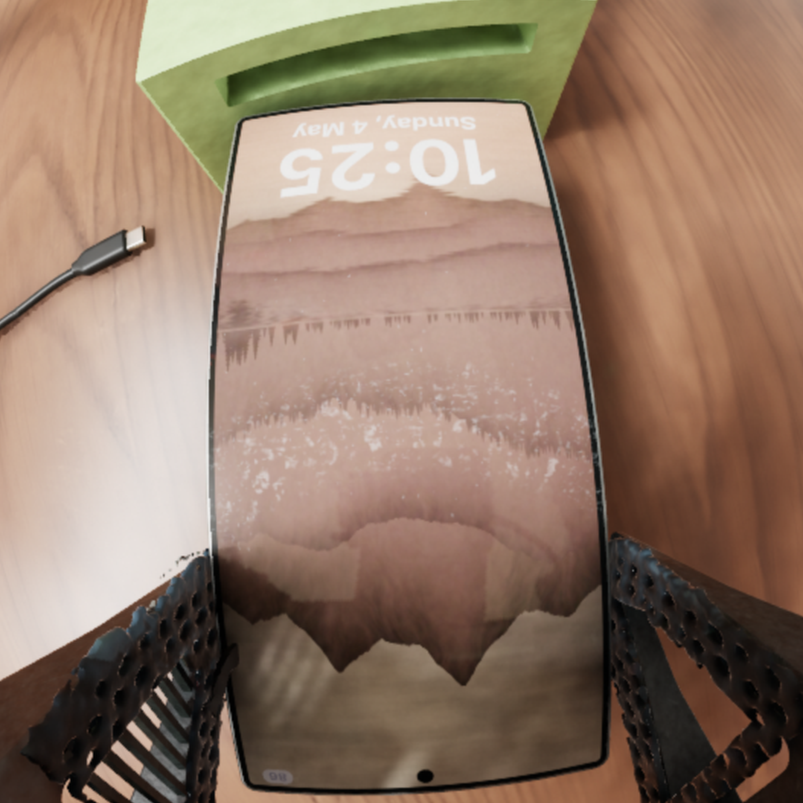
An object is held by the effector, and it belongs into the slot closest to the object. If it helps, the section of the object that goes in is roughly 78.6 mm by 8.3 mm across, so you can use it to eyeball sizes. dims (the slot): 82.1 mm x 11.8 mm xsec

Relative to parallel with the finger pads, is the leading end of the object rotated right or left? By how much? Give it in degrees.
right, 1°
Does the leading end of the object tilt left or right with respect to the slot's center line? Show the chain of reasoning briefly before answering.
Leading end at [385, 108]
50 mm back along its center line: [390, 263]
If it were straight, that would be at [427, 269]
The difference has a component of 33.5 px left
At about 4.49 px/mm, that's 33.5 / 4.49 = 7.5 mm
Its back end leans asin(7.5 / 50) = 9° that way, so its leading end points right
=> right
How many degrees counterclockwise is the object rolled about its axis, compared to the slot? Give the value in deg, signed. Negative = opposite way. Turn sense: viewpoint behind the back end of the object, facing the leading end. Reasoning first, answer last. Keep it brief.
Across its leading end, its midline runs from [246, 123] to [526, 109]
Matched to the slot, that would run from [248, 126] to [527, 106]
So it's rolled about 2° clockwise
=> -2
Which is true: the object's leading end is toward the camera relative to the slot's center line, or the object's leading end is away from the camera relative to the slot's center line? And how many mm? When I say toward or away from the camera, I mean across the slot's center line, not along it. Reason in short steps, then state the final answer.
Leading end at [385, 108], slot at [379, 53]
Gap along the axis ≈ 7.7 mm
Pushed straight in, it lands at [380, 89]
Its miss has a component of 34.6 px away from the camera
Scale that way ≈ 2.46 px/mm
Offset = 34.6 / 2.46 = 14.1 mm
=> away, 14.1 mm
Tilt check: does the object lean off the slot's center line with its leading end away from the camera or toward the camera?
away
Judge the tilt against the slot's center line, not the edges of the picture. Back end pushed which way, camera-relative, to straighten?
Away from the camera.
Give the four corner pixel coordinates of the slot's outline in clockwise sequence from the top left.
[213, 80], [538, 23], [530, 52], [228, 107]
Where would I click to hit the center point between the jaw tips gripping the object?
[410, 571]
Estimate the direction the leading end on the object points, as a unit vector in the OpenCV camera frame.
[-0.05, -0.99, 0.15]
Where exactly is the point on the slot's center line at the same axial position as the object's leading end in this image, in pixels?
[384, 72]
